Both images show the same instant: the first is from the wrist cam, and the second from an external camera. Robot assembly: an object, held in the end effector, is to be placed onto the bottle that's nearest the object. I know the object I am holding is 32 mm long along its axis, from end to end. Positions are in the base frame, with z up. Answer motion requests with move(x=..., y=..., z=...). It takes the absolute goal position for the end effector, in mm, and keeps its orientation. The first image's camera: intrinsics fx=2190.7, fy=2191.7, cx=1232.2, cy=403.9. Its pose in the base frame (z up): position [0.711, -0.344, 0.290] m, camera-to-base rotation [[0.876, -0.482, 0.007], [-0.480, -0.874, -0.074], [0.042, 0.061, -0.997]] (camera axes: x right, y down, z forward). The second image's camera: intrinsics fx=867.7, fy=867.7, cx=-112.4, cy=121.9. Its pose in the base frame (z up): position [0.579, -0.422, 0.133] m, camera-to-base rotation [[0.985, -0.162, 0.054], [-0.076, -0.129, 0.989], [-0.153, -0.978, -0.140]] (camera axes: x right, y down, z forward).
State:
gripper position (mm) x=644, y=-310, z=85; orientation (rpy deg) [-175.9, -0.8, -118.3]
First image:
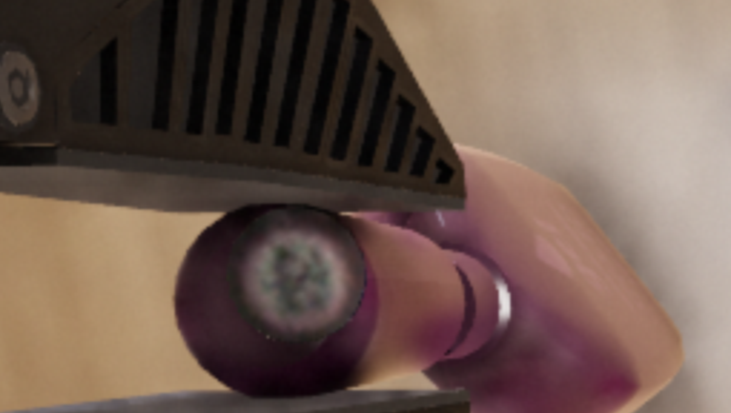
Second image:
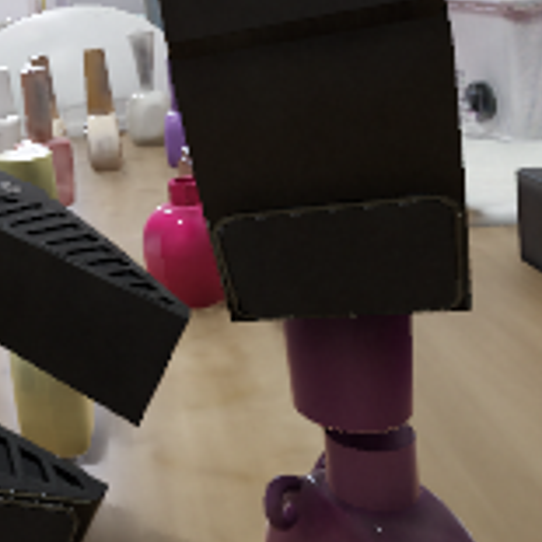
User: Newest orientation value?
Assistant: [-175.9, -0.8, -118.3]
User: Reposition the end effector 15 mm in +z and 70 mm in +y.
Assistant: move(x=644, y=-240, z=100)
